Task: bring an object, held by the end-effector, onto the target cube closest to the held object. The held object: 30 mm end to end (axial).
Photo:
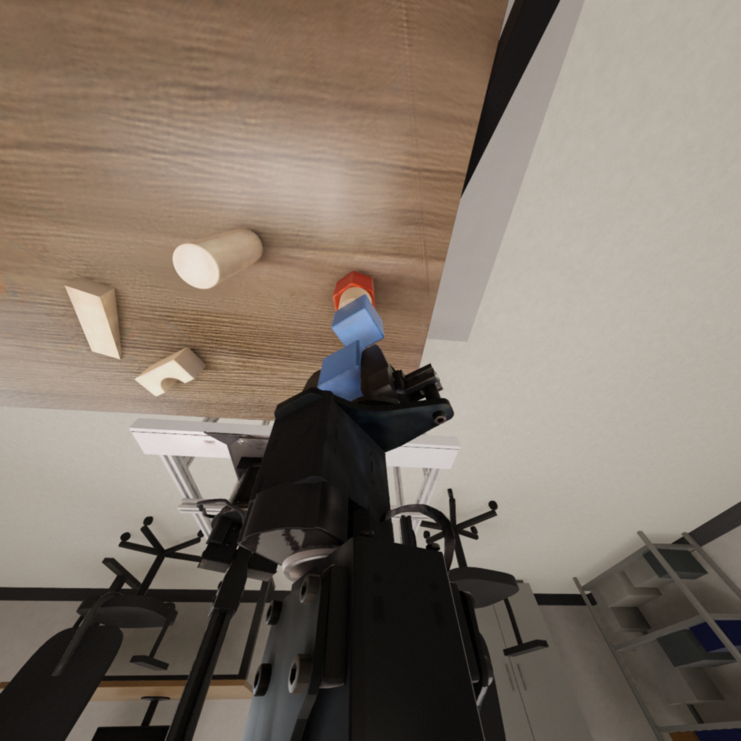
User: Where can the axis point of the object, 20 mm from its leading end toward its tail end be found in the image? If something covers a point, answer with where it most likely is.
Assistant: (351, 382)
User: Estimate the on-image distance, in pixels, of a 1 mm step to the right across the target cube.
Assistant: 1.4
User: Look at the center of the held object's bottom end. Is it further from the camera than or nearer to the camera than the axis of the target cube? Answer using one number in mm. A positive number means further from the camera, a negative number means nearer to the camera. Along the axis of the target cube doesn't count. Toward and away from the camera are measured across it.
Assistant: 12.4
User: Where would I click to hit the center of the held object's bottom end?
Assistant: (352, 364)
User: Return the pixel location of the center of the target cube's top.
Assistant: (358, 332)
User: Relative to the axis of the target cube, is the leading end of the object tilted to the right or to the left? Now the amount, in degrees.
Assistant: 0.4° left
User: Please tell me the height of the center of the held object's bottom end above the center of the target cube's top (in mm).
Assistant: 22.8
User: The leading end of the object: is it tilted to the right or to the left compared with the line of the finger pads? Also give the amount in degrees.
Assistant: 0.1° right
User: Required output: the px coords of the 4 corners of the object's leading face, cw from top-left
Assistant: (322, 358), (358, 338), (381, 369), (347, 386)
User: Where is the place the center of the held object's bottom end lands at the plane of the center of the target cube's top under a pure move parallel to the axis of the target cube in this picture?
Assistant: (353, 347)
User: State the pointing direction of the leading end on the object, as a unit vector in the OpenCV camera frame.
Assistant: [-0.02, -0.59, 0.81]
